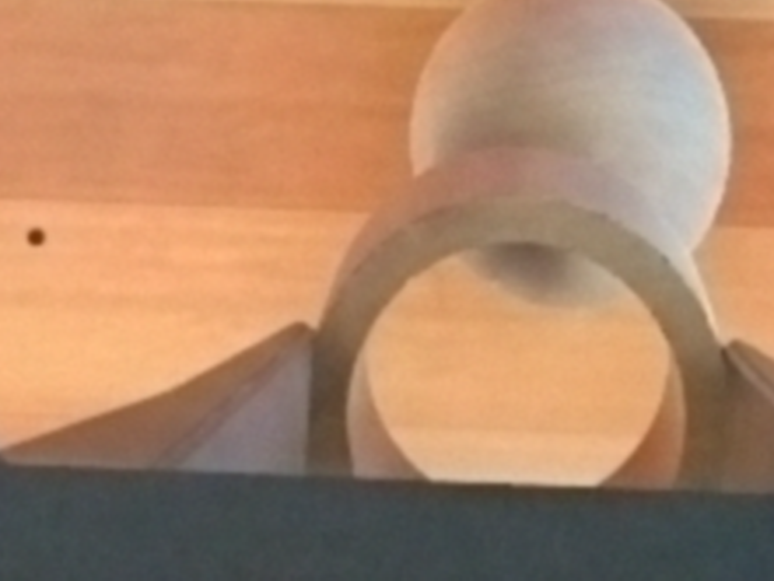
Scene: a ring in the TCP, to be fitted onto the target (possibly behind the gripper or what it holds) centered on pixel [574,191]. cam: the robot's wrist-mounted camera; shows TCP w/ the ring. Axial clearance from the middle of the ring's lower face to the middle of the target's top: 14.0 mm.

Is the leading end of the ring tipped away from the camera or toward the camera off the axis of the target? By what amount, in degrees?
Away, 3 degrees
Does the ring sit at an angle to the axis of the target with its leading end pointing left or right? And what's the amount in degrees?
0 degrees
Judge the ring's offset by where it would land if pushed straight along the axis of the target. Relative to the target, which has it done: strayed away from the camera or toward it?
away
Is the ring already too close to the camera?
No
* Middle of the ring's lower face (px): [517, 347]
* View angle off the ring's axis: 23 degrees
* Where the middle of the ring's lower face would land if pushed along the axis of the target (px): [518, 288]
